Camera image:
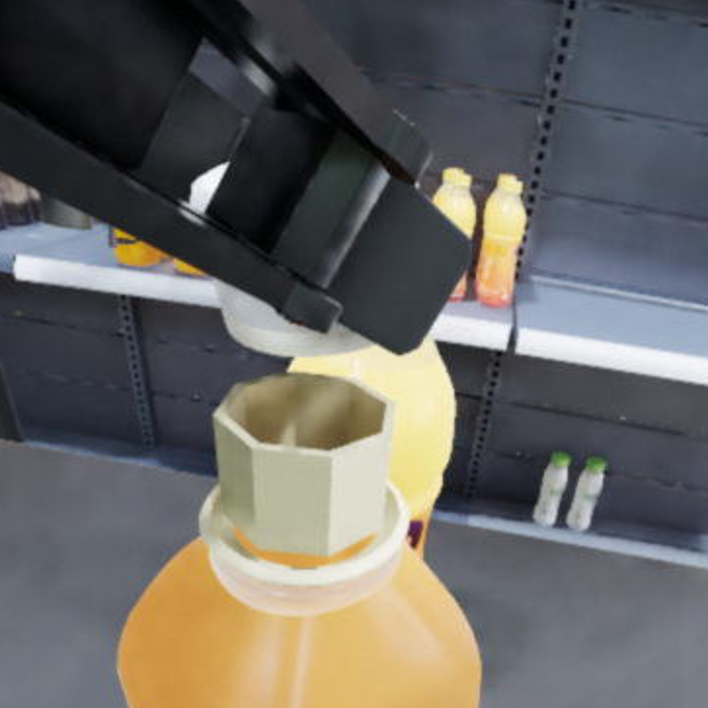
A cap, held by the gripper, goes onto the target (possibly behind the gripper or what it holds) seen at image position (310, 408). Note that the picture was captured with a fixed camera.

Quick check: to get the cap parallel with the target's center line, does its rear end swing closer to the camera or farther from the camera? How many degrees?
farther, 7°
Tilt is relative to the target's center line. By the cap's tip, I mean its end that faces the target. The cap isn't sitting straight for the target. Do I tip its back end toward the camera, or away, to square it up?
Away
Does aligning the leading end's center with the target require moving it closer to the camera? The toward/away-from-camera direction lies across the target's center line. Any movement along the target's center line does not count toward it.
yes
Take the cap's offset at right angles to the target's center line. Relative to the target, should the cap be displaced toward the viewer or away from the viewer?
Toward the viewer
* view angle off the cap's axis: 65°
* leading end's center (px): [327, 308]
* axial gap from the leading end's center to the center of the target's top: 9.4 mm
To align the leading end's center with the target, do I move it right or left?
left
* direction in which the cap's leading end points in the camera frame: [0.03, 0.75, 0.66]
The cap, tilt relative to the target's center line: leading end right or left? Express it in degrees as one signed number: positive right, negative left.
11
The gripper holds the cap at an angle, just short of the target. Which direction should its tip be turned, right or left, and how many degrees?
Left, 11 degrees
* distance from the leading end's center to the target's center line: 18.0 mm
